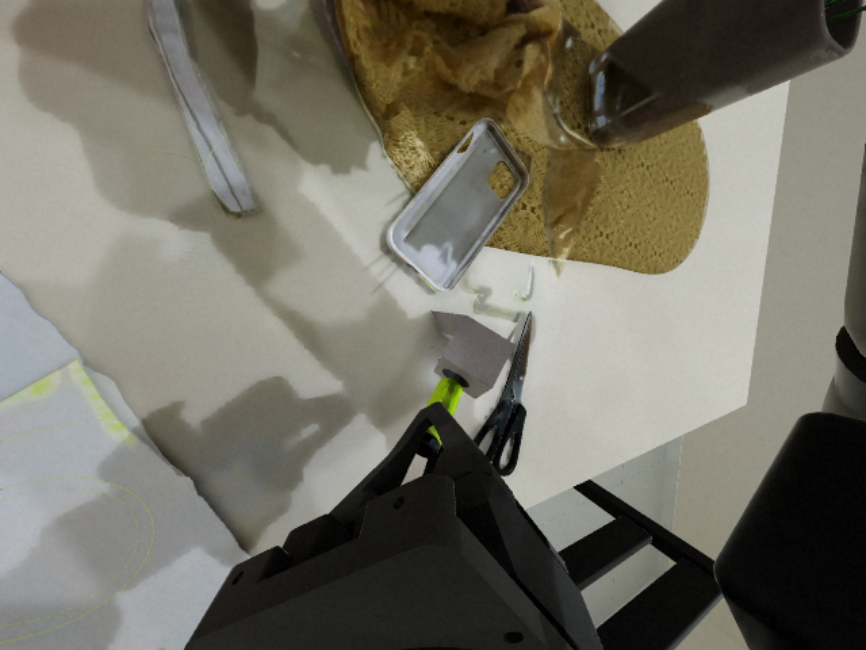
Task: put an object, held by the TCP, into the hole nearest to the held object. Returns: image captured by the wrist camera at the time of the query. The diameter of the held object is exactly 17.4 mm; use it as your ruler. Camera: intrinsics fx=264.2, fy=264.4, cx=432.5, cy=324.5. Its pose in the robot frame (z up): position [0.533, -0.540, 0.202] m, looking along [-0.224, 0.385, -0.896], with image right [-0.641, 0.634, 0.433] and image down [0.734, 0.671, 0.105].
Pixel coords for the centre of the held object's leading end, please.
[451, 386]
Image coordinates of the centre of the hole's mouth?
[455, 378]
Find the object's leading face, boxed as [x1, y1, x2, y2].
[439, 377, 462, 395]
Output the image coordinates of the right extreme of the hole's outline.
[468, 386]
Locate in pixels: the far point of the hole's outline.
[453, 382]
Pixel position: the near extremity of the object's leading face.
[454, 379]
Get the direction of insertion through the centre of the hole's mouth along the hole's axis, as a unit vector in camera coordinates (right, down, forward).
[0.53, -0.74, 0.42]
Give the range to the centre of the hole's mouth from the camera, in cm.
19.0 cm
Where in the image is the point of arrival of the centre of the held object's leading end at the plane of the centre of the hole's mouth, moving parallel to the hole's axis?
[456, 377]
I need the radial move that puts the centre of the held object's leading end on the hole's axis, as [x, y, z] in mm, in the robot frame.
[0.5, 1.3, -2.2]
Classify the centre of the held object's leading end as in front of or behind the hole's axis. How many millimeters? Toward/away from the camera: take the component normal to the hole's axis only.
Hard to tell from this view: somewhere between 14.0 mm in front and 1.0 mm in front. A closer look or another angle would help.
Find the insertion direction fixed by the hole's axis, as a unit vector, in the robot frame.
[-0.98, 0.00, -0.22]
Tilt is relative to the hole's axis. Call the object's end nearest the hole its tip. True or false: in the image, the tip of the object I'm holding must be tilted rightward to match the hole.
True
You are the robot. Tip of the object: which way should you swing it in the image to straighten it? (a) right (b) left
a
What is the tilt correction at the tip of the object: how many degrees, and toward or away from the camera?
25° toward the camera
